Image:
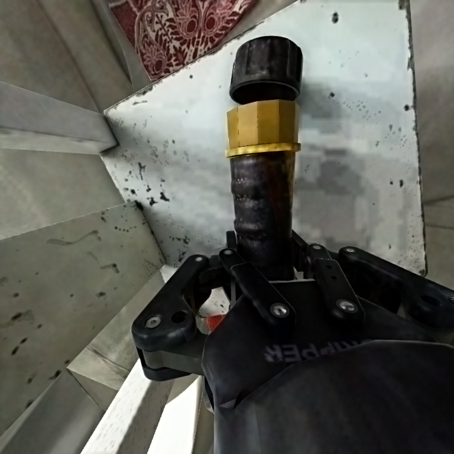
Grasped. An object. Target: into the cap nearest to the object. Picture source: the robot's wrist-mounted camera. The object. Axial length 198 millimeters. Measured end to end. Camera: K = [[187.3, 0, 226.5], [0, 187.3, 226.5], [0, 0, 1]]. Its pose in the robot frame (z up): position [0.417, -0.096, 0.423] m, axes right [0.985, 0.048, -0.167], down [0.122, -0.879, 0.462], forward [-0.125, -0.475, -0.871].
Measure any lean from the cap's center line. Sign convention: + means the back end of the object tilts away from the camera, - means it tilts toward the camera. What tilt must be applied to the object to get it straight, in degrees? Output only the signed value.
-2

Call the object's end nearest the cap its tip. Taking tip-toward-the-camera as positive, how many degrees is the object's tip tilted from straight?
2 degrees

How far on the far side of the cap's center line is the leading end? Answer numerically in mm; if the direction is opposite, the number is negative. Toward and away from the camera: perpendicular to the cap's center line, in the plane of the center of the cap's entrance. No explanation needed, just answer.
-25.8

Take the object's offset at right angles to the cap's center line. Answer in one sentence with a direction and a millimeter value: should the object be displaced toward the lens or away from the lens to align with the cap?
It should be displaced 25.8 mm away from the lens.

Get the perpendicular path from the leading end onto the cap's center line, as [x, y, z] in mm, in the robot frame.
[0.4, -5.4, -25.2]

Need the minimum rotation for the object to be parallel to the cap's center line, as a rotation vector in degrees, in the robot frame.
[-3, -2, -7]

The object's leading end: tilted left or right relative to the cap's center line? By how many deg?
left, 8 deg

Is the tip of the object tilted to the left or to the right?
The tip is tilted to the left.

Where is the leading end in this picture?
(261, 111)

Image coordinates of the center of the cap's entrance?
(263, 96)

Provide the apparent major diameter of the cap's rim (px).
64 px

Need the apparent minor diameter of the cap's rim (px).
25 px

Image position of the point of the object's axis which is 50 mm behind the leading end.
(262, 189)

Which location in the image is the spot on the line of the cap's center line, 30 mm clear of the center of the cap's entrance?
(259, 140)

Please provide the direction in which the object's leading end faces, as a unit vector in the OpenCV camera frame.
[-0.08, -0.95, -0.30]

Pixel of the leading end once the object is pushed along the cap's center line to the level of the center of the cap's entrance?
(264, 80)
